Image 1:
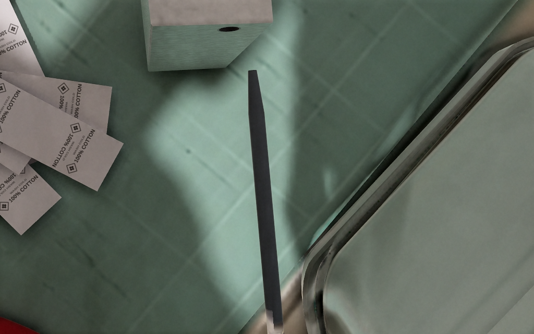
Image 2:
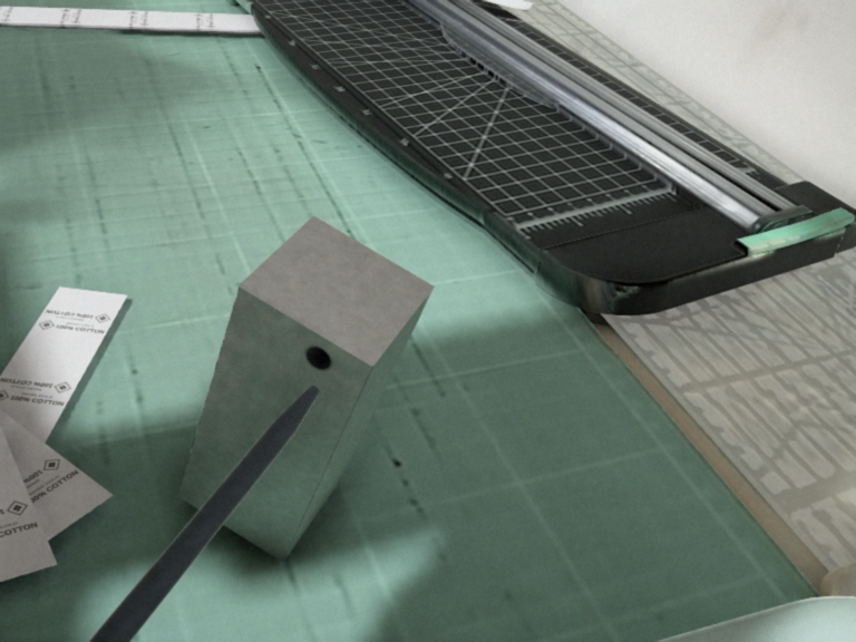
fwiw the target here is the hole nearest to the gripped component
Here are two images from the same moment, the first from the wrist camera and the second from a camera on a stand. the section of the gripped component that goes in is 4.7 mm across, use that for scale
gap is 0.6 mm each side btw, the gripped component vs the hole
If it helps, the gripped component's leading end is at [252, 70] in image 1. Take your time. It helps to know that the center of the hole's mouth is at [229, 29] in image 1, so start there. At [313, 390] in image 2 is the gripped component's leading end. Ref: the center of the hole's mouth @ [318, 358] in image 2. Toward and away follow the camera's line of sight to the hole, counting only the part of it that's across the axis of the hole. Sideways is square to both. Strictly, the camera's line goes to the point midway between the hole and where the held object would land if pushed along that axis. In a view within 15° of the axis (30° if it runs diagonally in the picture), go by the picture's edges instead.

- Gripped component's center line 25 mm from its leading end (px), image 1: [260, 159]
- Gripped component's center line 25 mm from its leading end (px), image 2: [247, 472]
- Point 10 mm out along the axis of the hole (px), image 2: [295, 385]
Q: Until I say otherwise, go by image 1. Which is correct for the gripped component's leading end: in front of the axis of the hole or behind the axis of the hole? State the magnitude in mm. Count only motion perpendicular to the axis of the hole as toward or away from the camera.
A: In front, 3.5 mm
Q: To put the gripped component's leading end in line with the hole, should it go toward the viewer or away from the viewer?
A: Away
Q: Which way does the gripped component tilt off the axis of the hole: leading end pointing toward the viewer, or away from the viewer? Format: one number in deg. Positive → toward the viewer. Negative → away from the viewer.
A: 0
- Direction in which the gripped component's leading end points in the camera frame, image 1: [-0.09, -0.99, -0.07]
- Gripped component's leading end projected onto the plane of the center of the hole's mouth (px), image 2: [342, 355]
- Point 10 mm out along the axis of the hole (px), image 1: [232, 64]
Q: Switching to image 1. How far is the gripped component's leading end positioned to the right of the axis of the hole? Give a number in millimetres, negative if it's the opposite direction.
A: 5.5
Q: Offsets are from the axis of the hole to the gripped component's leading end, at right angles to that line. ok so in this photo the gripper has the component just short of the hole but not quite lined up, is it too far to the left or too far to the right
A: too far to the right
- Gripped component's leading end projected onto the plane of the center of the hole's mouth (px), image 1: [248, 24]
